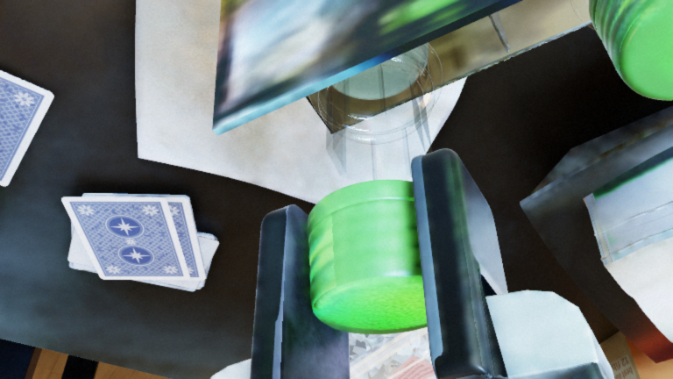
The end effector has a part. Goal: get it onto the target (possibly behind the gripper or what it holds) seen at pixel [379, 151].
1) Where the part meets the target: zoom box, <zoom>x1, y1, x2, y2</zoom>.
<zoom>200, 0, 560, 360</zoom>
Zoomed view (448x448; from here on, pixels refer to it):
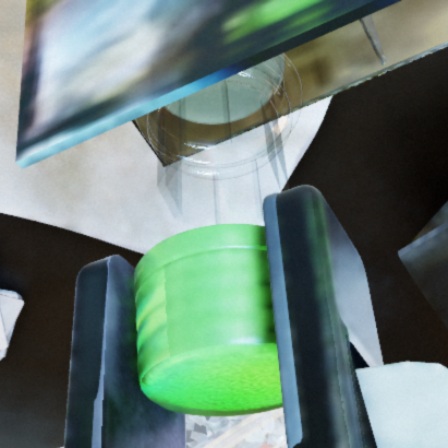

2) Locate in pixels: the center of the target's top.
[223, 188]

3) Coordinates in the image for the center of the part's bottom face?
[223, 271]

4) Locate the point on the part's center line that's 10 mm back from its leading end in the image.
[229, 334]

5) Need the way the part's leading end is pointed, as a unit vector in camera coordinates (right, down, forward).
[-0.05, -0.84, 0.54]

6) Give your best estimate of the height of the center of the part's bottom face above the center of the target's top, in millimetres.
15.2

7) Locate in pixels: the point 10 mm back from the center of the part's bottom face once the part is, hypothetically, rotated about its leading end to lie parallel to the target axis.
[226, 328]

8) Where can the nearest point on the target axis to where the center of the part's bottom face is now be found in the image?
[228, 263]

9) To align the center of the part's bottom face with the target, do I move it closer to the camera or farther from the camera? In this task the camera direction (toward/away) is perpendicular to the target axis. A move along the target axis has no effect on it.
Closer

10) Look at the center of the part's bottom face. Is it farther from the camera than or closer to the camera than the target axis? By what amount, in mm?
1.6 mm farther

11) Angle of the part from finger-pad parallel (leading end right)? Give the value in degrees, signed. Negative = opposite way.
0

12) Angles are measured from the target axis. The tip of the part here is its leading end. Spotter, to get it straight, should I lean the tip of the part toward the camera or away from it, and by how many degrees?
Away from the camera, 9°

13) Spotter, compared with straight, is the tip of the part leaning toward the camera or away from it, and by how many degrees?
Toward the camera, 9°

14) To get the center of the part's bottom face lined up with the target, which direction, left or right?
Right

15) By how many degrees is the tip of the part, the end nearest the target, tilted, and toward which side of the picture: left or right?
2° to the left

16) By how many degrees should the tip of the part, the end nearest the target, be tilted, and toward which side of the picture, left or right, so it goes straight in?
2° to the right
